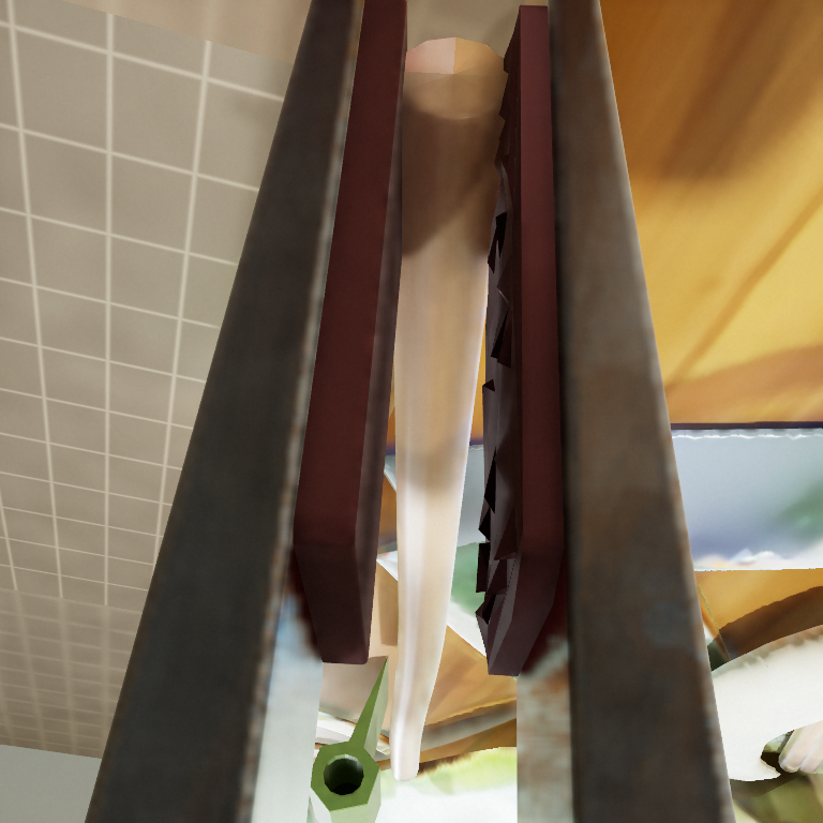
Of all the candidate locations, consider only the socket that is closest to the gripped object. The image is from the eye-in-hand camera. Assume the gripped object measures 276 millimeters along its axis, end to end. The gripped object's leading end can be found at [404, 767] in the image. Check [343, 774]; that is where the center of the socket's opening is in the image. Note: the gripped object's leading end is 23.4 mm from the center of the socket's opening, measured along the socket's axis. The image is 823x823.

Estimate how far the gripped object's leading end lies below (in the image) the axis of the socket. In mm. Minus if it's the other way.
4.0

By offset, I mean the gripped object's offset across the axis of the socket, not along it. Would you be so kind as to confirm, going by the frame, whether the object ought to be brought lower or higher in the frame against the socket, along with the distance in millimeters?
Higher, 4.0 mm

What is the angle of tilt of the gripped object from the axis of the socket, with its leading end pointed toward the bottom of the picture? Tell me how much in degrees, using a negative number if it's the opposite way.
-6

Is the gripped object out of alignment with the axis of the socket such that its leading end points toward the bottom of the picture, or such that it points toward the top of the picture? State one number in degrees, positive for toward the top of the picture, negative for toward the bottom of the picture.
6

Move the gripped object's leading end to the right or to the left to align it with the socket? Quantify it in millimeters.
21.1 mm left

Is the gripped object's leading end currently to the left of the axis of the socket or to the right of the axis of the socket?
right

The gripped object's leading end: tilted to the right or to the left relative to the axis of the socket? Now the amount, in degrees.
0°

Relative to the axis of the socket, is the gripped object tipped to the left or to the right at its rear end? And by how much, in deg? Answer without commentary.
0°
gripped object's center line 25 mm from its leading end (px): [405, 752]
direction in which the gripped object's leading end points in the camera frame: [-0.02, 0.51, 0.86]
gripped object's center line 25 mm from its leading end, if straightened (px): [406, 744]
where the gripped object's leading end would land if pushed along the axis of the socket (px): [403, 786]
